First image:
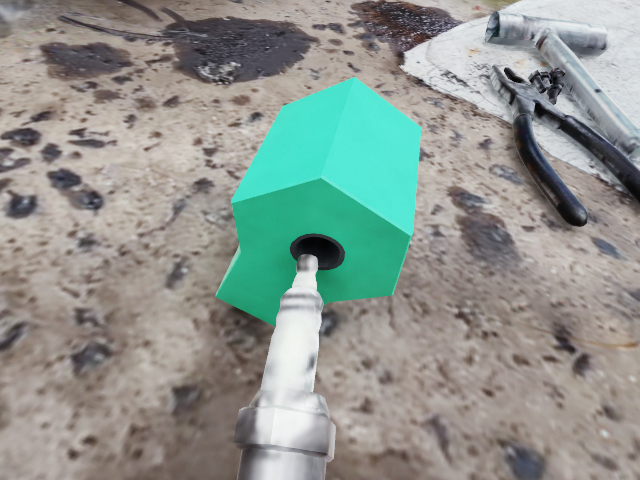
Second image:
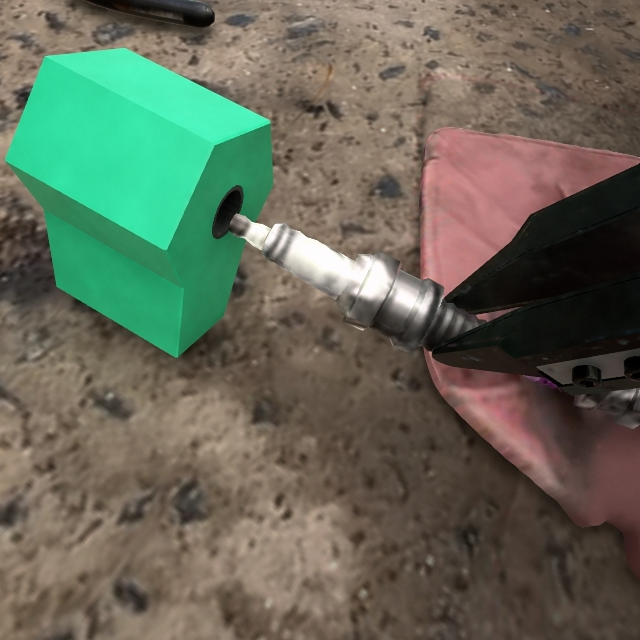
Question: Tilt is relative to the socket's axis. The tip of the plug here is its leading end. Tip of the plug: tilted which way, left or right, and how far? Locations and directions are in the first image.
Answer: 7° to the left

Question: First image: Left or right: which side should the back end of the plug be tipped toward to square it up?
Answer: Left

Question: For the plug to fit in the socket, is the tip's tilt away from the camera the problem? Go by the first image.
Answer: No

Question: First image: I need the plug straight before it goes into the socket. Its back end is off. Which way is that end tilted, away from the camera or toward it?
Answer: Away from the camera.

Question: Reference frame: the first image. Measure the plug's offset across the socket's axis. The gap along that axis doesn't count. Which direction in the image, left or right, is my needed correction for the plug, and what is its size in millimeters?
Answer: Right, 2 mm

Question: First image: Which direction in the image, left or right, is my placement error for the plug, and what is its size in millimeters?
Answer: Left, 2 mm
